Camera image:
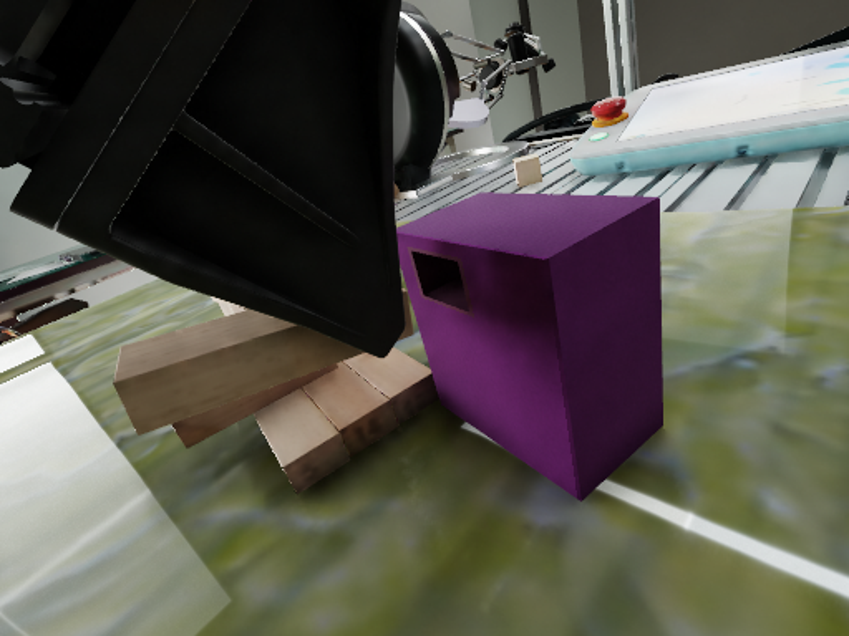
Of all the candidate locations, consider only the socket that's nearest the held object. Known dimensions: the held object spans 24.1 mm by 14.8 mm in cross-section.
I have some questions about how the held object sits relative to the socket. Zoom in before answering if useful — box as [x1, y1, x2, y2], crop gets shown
[30, 40, 510, 520]
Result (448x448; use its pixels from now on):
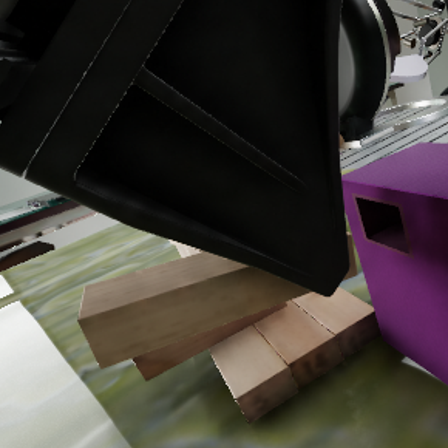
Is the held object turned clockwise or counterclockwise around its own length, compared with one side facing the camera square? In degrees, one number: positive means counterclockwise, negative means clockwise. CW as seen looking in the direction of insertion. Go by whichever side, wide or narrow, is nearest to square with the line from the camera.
-23
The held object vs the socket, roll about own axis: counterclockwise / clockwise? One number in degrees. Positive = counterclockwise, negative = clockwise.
-1
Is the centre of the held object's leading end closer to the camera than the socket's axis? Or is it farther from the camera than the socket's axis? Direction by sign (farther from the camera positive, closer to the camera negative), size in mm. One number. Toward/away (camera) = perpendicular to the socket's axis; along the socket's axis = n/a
0
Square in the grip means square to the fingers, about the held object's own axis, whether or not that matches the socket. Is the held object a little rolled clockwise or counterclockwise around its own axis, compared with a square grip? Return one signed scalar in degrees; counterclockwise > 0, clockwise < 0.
5
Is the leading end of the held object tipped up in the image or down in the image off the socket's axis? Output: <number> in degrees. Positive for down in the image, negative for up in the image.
8
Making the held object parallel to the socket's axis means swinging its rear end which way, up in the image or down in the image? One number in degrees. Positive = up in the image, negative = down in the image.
-8
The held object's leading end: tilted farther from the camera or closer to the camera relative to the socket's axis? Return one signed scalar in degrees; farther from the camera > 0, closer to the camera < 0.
-1
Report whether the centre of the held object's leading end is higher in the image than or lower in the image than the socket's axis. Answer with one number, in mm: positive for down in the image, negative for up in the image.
0
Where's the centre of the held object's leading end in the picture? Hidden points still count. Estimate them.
[338, 245]
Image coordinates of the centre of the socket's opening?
[381, 224]
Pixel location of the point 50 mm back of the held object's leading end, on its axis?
[187, 294]
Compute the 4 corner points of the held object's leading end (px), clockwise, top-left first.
[321, 217], [352, 233], [358, 275], [327, 254]
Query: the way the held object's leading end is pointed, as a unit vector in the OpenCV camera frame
[0.86, -0.30, 0.41]
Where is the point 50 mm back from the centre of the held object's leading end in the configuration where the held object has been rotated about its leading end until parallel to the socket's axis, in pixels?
[197, 316]
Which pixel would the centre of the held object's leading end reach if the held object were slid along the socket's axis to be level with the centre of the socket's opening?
[380, 224]
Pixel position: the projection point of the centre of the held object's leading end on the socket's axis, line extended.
[339, 245]
